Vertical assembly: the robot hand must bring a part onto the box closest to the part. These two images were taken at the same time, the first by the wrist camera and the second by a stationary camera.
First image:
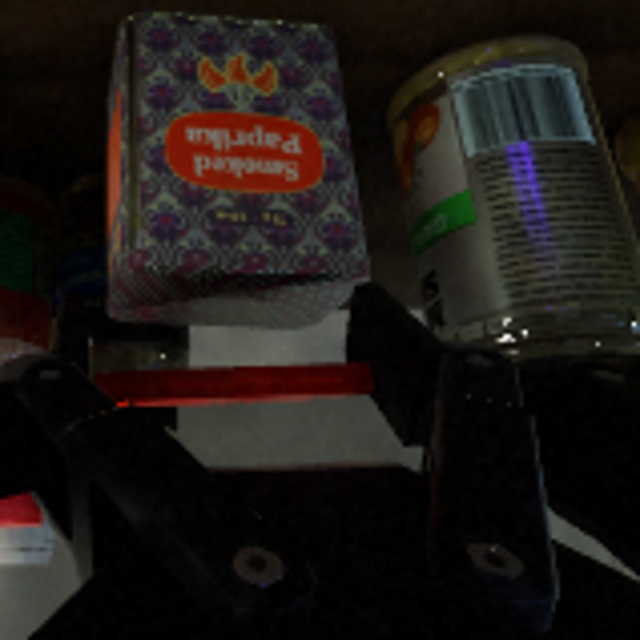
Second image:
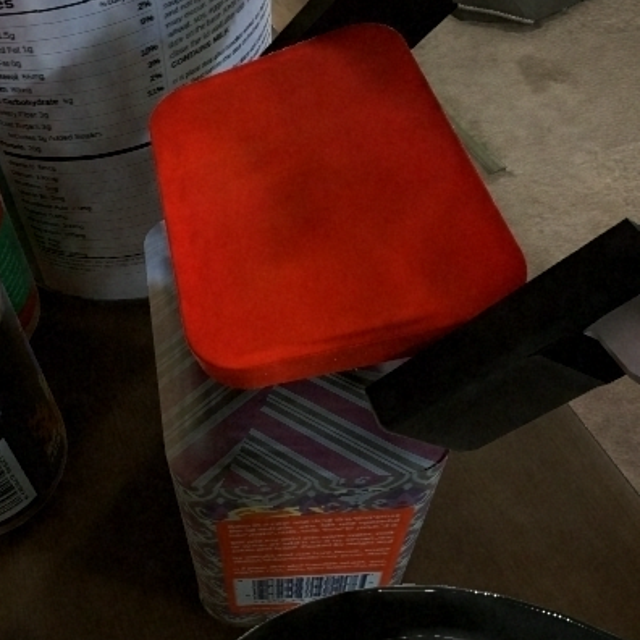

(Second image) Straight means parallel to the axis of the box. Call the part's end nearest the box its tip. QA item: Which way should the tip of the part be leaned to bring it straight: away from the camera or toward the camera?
The tip should be leaned 5.8° toward the camera.
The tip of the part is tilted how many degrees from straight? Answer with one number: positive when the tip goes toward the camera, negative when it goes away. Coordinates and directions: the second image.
-5.8°
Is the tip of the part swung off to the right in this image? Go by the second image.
Yes.
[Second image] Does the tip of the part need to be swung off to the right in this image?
No.
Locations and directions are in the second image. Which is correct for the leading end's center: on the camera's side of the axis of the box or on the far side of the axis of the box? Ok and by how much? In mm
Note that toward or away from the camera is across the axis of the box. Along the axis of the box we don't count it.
far side, 7.6 mm
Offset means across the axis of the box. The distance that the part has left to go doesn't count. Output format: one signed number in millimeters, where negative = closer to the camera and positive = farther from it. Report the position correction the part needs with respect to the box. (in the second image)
-7.6
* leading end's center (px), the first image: [217, 374]
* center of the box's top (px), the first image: [229, 299]
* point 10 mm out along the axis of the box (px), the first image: [232, 334]
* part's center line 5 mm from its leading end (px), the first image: [219, 394]
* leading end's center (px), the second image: [306, 204]
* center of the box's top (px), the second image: [274, 322]
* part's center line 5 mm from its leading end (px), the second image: [301, 184]
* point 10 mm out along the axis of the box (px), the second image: [273, 288]
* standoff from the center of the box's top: 22.7 mm
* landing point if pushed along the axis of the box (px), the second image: [302, 290]
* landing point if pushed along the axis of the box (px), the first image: [212, 289]
